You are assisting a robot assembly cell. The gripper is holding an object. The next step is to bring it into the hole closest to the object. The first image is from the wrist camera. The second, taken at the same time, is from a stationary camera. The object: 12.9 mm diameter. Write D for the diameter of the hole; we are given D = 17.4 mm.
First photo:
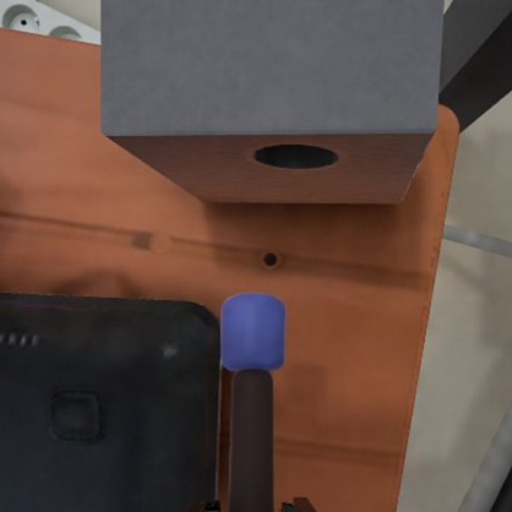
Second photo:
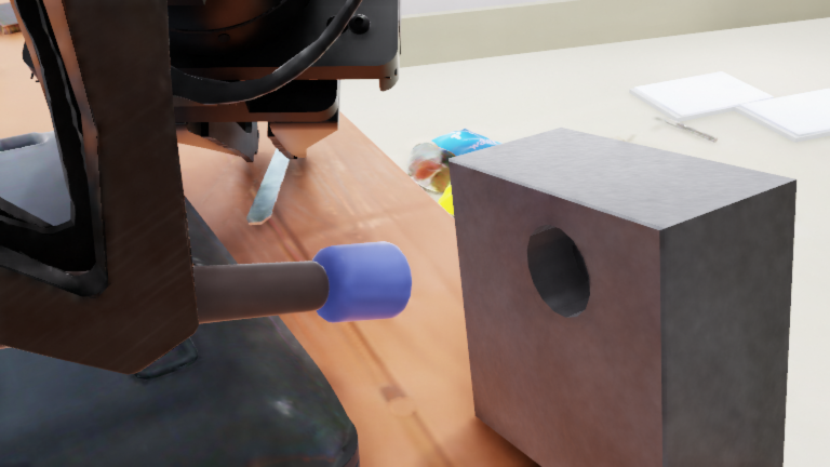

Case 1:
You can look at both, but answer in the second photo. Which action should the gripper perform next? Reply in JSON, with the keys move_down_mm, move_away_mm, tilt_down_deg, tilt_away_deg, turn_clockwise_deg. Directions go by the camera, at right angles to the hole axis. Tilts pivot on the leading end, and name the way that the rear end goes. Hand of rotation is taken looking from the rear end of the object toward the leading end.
{"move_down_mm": 8.1, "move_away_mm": -3.3, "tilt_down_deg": 12, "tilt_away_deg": 11, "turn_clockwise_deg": 0}
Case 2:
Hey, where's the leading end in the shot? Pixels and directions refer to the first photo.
(253, 298)
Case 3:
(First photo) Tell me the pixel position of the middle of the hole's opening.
(295, 157)
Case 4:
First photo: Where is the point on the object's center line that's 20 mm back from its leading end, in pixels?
(252, 398)
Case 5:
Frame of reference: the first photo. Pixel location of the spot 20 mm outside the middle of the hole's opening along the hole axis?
(291, 256)
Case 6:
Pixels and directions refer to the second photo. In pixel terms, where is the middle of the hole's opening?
(557, 271)
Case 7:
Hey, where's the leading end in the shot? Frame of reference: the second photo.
(397, 279)
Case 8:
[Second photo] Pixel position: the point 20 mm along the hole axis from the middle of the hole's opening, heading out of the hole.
(465, 305)
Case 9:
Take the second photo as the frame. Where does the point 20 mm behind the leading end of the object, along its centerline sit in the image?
(290, 287)
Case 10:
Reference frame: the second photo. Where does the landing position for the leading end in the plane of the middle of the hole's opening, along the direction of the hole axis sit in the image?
(532, 233)
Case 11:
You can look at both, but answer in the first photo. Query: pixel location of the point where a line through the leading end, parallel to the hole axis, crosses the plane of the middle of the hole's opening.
(258, 149)
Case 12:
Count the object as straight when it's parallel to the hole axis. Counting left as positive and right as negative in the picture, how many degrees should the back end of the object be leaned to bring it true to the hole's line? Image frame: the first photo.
1.6°
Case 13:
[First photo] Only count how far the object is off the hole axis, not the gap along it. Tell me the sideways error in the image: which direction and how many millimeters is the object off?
Left, 7.5 mm
